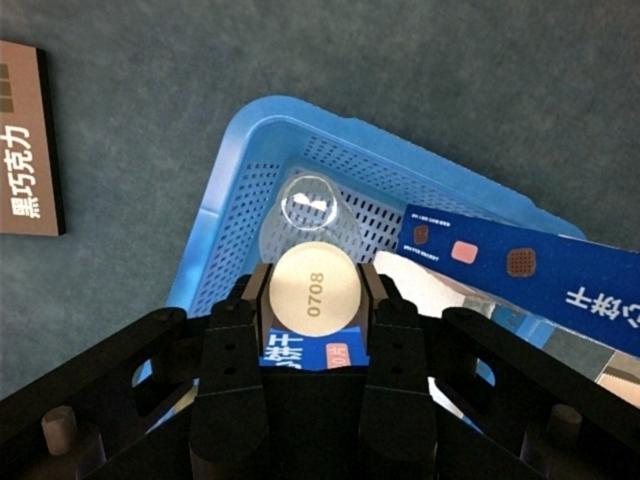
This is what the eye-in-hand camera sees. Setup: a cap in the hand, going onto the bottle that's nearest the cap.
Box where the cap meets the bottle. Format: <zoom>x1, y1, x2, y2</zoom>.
<zoom>240, 180, 390, 330</zoom>
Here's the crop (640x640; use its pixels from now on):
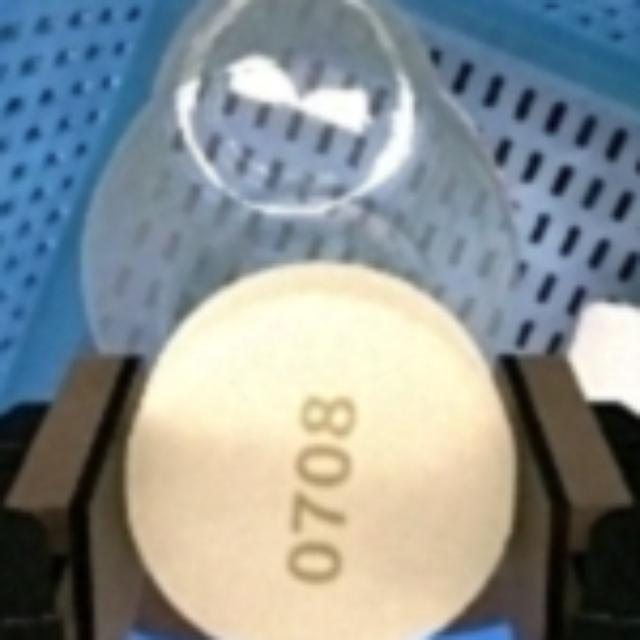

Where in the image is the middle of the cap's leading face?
[321, 433]

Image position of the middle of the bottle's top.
[302, 357]

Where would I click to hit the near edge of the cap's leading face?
[318, 259]

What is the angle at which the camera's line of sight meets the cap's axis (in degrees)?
18 deg

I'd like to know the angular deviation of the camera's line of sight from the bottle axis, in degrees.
19 deg

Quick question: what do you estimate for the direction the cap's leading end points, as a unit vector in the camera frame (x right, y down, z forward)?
[-0.02, -0.20, 0.98]

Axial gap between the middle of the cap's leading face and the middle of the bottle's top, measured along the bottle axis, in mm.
21.8 mm

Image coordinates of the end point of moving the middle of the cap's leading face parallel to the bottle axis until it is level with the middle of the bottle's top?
[318, 360]

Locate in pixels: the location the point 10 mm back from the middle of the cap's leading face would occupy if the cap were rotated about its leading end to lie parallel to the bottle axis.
[322, 473]

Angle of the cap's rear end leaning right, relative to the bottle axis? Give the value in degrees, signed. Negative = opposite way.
0

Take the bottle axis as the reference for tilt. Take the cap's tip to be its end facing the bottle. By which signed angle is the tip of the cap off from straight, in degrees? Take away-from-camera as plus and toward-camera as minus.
+4°
